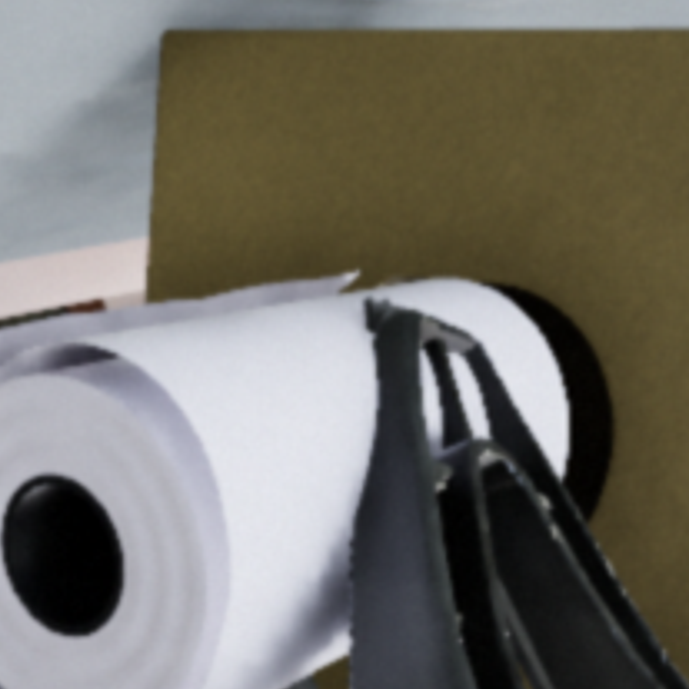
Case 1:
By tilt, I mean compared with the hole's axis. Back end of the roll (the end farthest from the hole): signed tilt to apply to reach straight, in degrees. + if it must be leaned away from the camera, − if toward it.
-9.8°
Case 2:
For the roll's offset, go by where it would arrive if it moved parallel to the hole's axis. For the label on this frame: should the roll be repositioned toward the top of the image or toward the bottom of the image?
Bottom
